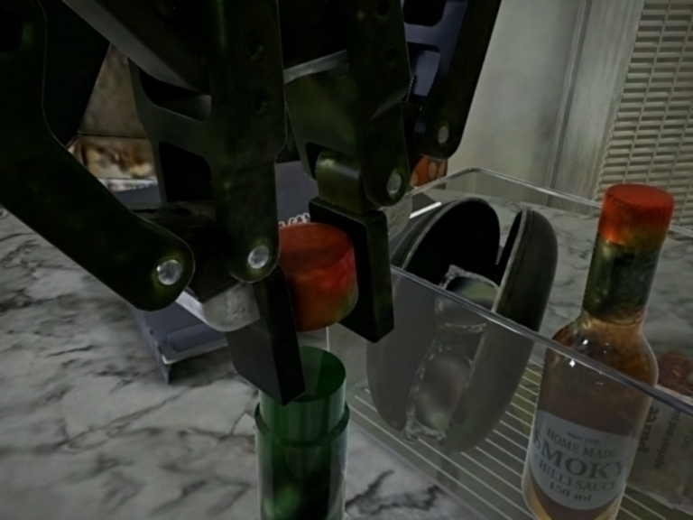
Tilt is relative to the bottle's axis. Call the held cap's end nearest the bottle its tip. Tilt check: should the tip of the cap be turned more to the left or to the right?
left

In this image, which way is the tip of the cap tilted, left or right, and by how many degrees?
Right, 8 degrees

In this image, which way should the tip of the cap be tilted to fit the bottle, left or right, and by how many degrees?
Left, 8 degrees

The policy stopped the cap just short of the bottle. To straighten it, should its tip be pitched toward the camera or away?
Its tip should be pitched toward the camera.

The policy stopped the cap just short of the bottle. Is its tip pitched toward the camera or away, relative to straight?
Its tip is pitched away from the camera.

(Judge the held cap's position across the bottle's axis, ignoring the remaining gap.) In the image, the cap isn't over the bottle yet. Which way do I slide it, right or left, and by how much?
Left, 1.3 mm

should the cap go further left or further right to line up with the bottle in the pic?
further left

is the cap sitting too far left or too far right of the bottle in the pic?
too far right

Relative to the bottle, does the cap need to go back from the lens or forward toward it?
Forward toward the lens, 3.1 mm.

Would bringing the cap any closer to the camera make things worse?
No
